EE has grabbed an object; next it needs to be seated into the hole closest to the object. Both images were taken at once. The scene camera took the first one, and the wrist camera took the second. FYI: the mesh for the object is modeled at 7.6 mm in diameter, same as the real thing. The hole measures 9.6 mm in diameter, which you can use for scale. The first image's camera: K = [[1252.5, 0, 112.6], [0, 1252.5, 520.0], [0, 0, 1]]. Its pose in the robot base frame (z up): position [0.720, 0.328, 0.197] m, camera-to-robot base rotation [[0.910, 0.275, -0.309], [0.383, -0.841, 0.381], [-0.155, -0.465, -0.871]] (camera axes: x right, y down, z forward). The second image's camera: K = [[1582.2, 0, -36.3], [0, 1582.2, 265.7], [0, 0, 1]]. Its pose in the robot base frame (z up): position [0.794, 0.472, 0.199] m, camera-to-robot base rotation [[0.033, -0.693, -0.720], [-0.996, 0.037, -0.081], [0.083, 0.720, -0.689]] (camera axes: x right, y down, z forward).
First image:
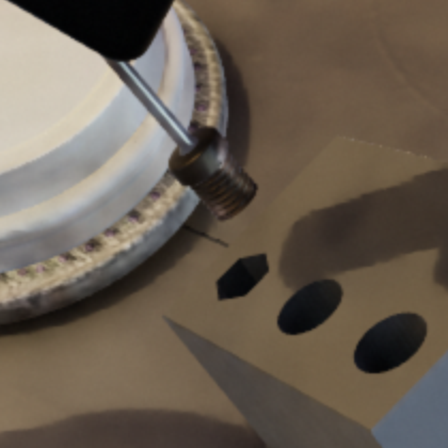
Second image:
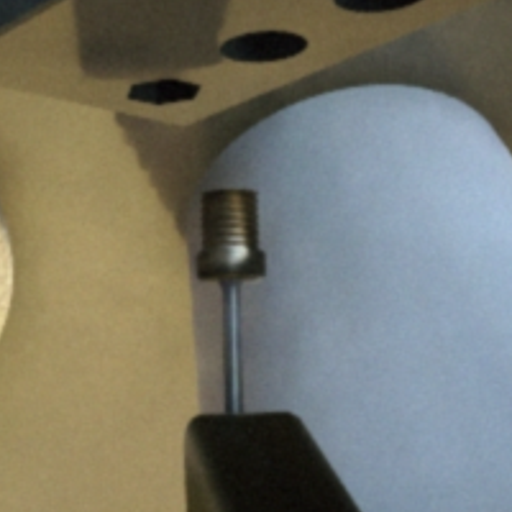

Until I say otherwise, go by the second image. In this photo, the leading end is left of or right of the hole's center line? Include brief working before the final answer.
Leading end at [229, 194], hole at [263, 47]
Gap along the axis ≈ 16.0 mm
Pushed straight in, it lands at [222, 57]
Its miss has a component of 41.0 px left
Scale that way ≈ 9.1 px/mm
Offset = 41.0 / 9.1 = 4.5 mm
Final answer: Left

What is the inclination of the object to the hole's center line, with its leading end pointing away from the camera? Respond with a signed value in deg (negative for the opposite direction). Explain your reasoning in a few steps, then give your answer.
If it were straight, the object would be seen about 74° from end-on
It's seen about 80° from end-on
Its rear end leans 80 - 74 = 6° farther from the camera, so its leading end points closer to the camera
Final answer: -6

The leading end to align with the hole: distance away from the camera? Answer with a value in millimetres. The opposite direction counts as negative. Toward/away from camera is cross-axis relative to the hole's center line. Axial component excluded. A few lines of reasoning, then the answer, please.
The second image: leading end at [229, 194], hole at [263, 47]
The first image: leading end at [236, 201], hole at [309, 306]
Let g be the gap along the axis, d the offset away from the second image's camera, and s the offset to the right in the second image
s ≈ -4.5 mm
In the second image it looks 15.8 mm out along the axis: 0.94 g + 0.35 d = 15.8
In the first image it looks 0.2 mm across the axis (right is positive): -0.87 d - 0.49 s = 0.2
Solving: g = 16.0 mm, d = 2.3 mm
Final answer: -2.3
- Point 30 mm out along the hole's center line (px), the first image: [184, 132]
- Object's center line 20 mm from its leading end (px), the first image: [135, 82]
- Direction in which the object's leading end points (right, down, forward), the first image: [0.65, 0.58, 0.50]
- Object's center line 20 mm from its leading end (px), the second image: [233, 375]
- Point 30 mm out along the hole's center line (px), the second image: [277, 312]
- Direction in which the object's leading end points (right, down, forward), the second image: [0.00, -0.99, 0.13]
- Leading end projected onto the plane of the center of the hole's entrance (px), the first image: [298, 288]
